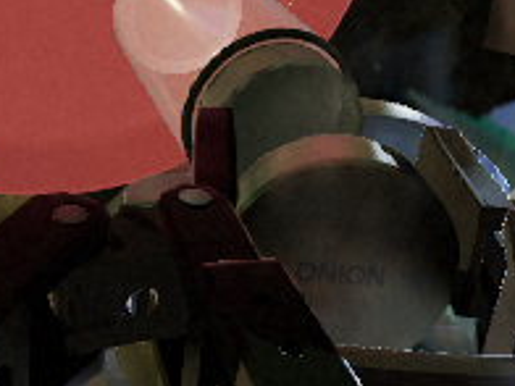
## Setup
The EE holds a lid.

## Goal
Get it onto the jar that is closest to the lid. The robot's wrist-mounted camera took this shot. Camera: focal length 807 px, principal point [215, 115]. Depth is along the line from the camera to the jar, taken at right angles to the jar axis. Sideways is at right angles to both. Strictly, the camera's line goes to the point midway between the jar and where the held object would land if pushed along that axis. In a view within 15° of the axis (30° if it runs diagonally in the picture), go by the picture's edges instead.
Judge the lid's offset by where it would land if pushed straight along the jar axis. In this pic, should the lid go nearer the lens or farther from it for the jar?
Nearer
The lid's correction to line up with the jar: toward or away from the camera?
Toward
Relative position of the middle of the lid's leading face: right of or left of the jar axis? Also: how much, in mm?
Left, 7.2 mm
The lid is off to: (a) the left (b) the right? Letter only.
a
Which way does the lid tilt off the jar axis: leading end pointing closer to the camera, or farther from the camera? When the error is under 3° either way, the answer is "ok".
Farther
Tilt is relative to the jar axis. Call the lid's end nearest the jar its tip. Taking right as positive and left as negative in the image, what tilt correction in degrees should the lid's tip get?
-8°
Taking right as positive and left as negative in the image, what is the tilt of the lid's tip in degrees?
8°
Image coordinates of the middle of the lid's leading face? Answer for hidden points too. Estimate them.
[328, 239]
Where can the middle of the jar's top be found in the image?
[287, 136]
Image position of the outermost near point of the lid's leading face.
[263, 155]
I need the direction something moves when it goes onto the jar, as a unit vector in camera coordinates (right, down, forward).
[-0.31, -0.42, 0.85]
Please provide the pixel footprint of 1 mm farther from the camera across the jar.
3.7
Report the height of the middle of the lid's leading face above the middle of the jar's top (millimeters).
29.6 mm
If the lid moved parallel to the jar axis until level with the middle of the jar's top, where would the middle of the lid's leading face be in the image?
[271, 166]
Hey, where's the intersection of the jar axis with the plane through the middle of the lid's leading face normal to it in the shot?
[348, 205]
